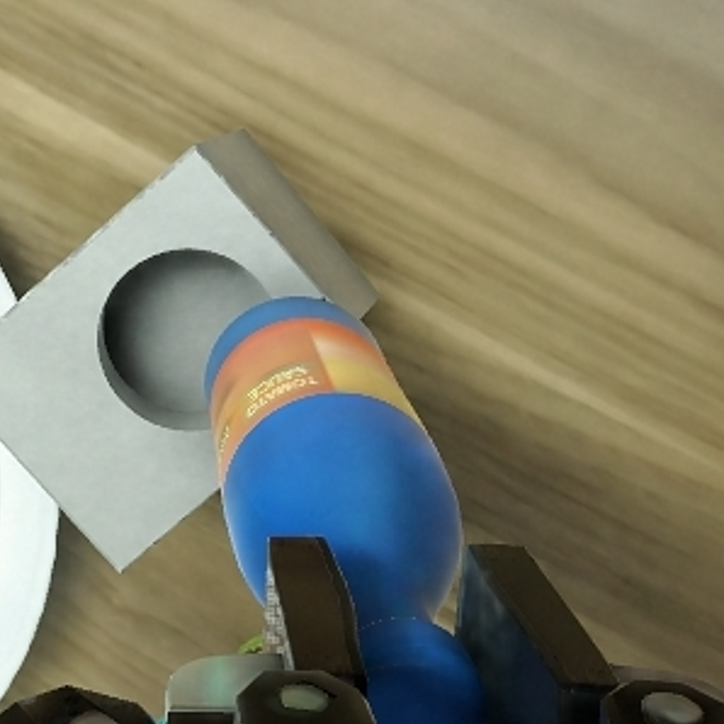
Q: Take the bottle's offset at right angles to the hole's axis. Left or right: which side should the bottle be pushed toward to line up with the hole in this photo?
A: left
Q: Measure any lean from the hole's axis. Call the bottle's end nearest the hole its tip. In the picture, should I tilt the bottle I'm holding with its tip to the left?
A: No
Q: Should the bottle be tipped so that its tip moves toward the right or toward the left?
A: Its tip should move toward the right.
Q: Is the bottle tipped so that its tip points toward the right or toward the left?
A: Its tip points toward the left.
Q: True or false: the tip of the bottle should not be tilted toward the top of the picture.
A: True
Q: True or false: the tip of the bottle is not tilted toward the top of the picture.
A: False
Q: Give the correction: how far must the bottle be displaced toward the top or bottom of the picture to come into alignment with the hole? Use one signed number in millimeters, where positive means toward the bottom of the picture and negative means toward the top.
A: -6.5 mm
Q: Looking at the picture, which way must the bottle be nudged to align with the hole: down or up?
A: Up
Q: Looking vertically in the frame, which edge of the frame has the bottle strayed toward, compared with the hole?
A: The bottom edge
